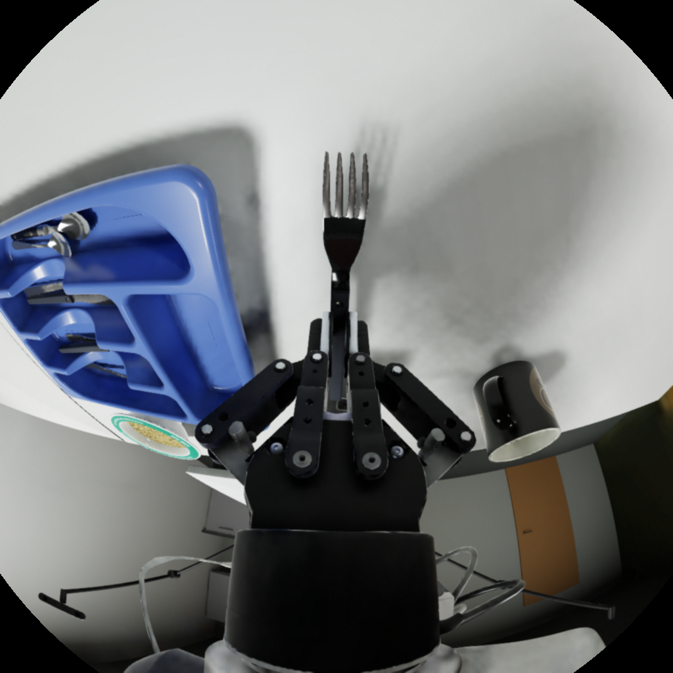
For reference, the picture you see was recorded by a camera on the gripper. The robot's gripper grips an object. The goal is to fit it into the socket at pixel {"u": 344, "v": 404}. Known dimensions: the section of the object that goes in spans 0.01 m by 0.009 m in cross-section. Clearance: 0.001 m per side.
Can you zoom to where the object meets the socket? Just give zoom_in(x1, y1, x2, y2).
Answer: zoom_in(270, 340, 370, 440)
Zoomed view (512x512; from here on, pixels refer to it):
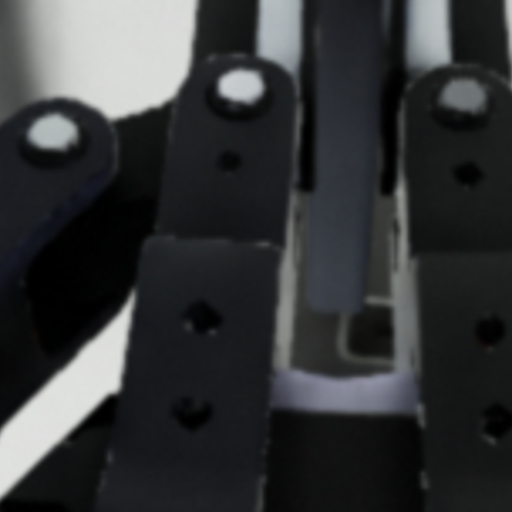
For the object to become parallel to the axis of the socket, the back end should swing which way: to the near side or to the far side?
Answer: Near side
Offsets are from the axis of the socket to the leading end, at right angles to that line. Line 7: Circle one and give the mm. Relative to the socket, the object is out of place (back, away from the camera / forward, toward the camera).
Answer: Back, away from the camera, 1.3 mm
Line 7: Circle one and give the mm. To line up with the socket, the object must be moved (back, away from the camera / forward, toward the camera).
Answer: Forward, toward the camera, 1.3 mm
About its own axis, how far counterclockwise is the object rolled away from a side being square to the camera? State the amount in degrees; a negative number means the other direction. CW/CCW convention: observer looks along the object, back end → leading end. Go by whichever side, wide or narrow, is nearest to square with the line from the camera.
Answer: -3
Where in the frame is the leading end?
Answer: (337, 293)
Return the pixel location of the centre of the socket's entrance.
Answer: (381, 331)
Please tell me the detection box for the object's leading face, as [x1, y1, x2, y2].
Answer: [306, 271, 367, 316]
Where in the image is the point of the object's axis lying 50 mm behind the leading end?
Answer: (345, 94)
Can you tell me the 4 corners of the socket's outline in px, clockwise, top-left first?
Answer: (349, 301), (417, 307), (413, 361), (343, 355)
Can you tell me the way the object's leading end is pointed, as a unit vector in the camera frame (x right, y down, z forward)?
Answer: [-0.03, 0.73, 0.68]
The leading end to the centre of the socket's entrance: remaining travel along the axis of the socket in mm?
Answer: 9.4 mm
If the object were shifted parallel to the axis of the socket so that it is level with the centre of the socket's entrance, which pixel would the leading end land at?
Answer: (335, 321)
